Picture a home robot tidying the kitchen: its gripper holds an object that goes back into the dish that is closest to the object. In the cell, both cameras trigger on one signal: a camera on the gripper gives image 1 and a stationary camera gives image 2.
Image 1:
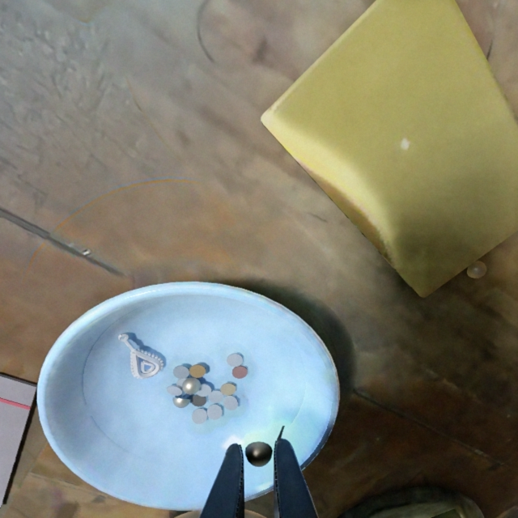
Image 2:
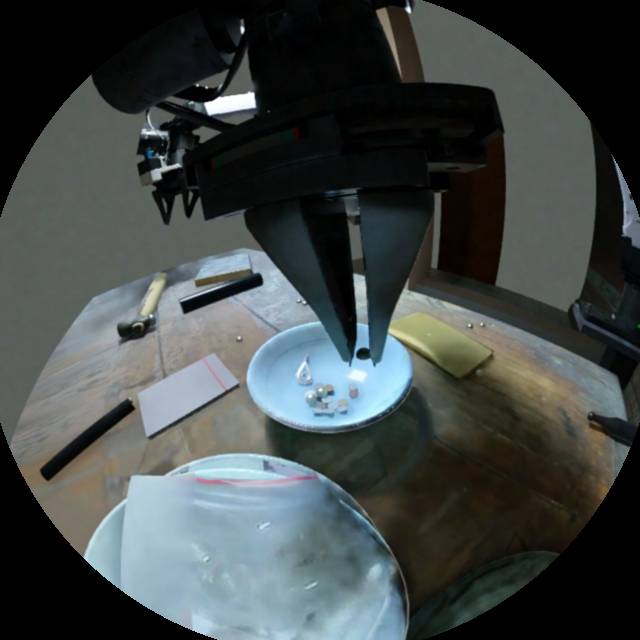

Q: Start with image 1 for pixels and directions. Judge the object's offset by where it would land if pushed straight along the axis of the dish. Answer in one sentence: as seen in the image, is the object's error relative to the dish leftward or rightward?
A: Its error is rightward.

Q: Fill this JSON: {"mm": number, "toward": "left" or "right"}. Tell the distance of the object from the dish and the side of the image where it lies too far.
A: {"mm": 19.0, "toward": "right"}

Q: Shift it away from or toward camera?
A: Toward

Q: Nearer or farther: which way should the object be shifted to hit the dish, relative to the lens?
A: Nearer

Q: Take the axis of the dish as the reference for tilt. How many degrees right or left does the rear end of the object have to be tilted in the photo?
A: 5° right.
